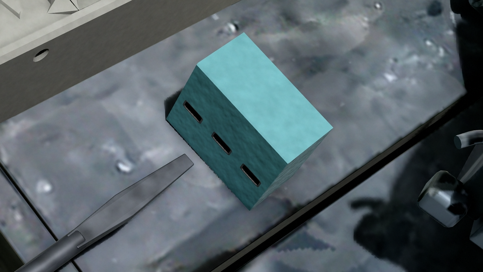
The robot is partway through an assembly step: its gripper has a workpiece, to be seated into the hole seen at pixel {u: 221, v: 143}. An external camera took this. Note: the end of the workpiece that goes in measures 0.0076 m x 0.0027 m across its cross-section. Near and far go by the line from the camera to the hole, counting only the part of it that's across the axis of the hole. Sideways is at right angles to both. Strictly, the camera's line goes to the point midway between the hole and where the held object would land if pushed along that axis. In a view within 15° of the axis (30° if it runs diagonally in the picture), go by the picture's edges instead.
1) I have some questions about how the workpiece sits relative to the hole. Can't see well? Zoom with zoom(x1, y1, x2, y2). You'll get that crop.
zoom(140, 80, 300, 240)
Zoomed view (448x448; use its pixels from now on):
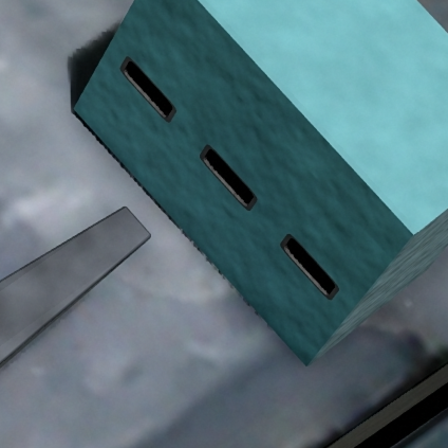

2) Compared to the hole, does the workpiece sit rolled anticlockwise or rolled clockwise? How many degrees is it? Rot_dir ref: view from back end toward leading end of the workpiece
0 degrees

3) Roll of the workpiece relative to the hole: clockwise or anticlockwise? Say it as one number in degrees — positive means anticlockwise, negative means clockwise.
0

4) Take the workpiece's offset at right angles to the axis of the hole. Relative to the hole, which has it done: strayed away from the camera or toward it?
toward

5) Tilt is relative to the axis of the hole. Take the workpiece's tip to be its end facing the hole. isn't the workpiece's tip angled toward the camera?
yes

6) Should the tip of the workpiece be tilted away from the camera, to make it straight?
Yes

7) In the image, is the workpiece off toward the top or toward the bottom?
Top

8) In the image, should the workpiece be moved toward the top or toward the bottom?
Bottom

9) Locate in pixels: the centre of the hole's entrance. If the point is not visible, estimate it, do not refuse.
(228, 177)

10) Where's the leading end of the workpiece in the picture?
(138, 221)

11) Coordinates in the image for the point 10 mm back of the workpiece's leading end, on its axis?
(78, 264)

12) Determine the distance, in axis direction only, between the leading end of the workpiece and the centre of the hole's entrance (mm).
19.3

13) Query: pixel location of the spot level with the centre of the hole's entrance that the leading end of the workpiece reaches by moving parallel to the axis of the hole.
(246, 141)

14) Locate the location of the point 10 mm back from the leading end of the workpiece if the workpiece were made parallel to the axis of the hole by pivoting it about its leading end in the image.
(79, 264)
